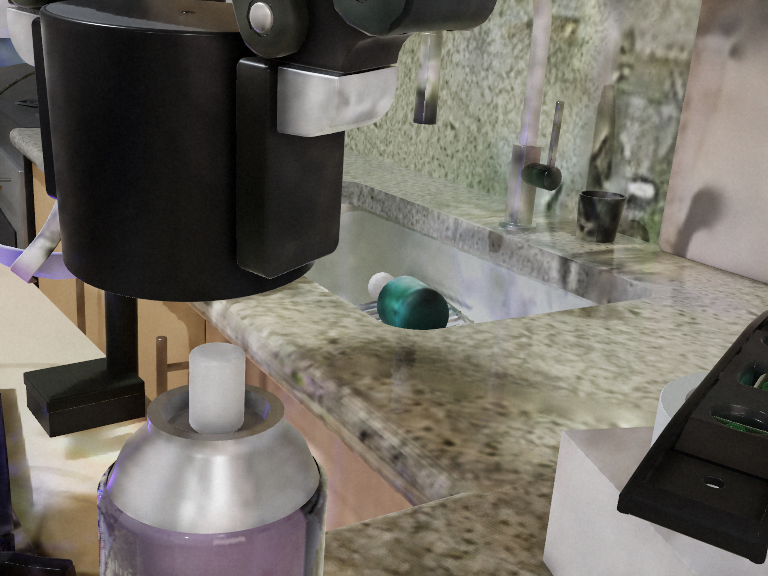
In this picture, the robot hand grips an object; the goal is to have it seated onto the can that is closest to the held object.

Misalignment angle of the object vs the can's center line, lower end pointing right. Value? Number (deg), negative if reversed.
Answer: 1

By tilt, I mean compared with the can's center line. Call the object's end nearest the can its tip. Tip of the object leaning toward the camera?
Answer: No

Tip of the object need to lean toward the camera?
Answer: Yes

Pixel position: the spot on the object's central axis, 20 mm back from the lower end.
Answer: x=192, y=156

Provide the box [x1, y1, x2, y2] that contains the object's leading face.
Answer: [62, 209, 317, 302]

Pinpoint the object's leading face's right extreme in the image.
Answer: x=316, y=250

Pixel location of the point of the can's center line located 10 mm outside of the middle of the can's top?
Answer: x=218, y=306

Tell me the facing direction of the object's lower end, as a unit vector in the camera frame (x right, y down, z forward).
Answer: [-0.08, 0.91, 0.41]

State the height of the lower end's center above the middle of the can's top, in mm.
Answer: 22

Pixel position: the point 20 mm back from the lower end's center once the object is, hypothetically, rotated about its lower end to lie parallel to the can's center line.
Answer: x=194, y=154

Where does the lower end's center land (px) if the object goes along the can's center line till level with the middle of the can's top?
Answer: x=193, y=348
